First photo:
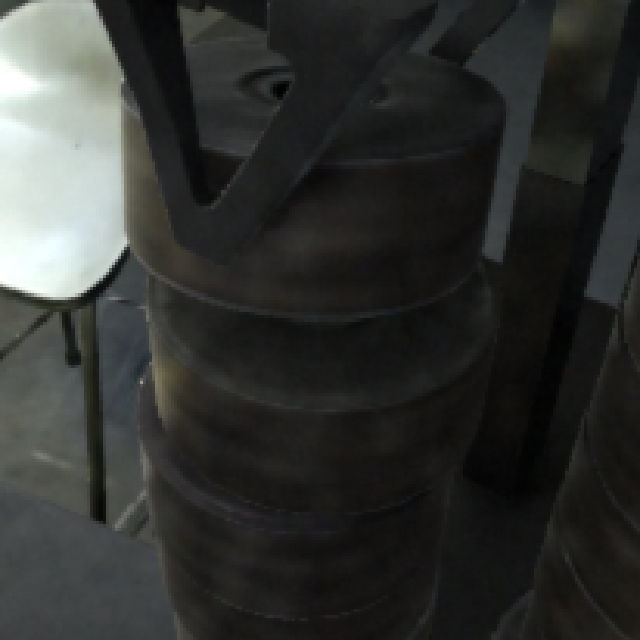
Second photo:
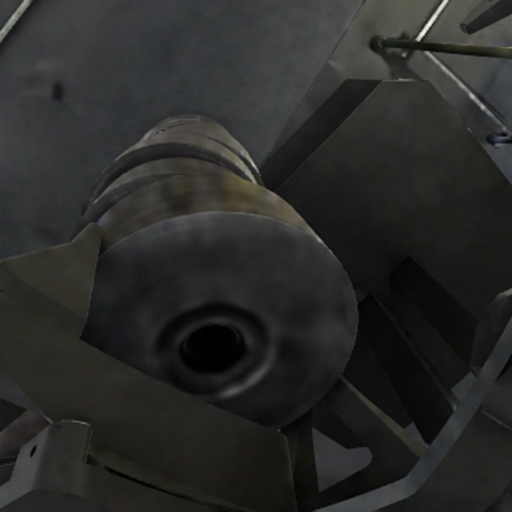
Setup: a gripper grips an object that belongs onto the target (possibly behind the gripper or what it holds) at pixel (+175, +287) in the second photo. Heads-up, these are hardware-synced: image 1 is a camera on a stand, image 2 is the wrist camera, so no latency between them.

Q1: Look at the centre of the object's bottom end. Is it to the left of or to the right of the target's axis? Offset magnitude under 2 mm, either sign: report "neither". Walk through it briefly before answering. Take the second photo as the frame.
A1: Leading end at (199, 291), target at (175, 287)
Gap along the axis ≈ 11.0 mm
Pushed straight on, it lands at (200, 279)
Its miss has a component of 24.3 px right
Scale that way ≈ 2.42 px/mm
Offset = 24.3 / 2.42 = 10.0 mm
=> right
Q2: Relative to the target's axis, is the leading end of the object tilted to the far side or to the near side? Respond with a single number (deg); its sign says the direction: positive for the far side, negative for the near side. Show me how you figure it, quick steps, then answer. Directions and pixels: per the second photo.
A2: Leading end at (199, 291)
30 mm back along its center line: (209, 335)
If it were straight, that would be at (197, 330)
The difference has a component of 4.3 px to the far side
At about 2.48 px/mm, that's 4.3 / 2.48 = 1.7 mm
Its rear end leans asin(1.7 / 30) = 3° that way, so its leading end points to the near side
=> -3
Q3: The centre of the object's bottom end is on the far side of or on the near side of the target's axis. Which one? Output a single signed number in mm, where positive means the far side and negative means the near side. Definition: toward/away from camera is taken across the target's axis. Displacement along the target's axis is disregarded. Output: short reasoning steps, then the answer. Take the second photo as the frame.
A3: The second photo: leading end at (199, 291), target at (175, 287)
The first photo: leading end at (301, 227), target at (320, 280)
Let g be the gap along the axis, d the offset away from the second photo's camera, and s the offset to the right in the second photo
s ≈ 10.0 mm
In the second photo it looks -0.2 mm out along the axis: 0.44 g + 0.9 d - 0.05 s = -0.2
In the first photo it looks 14.5 mm out along the axis: 0.79 g + 0.05 d + 0.61 s = 14.5
Solving: g = 11.0 mm, d = -5.0 mm
=> -5.0
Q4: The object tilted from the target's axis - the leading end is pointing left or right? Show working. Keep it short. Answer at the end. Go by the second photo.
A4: Leading end at (199, 291)
30 mm back along its center line: (209, 335)
If it were straight, that would be at (197, 330)
The difference has a component of 12.3 px right
At about 3.0 px/mm, that's 12.3 / 3.0 = 4.1 mm
Its rear end leans asin(4.1 / 30) = 8° that way, so its leading end points left
=> left
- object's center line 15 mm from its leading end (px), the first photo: (305, 177)
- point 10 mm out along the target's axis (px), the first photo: (321, 250)
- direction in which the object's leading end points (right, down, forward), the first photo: [-0.03, 0.87, 0.49]
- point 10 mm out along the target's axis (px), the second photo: (173, 298)
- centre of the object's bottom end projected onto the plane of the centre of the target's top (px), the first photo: (300, 258)
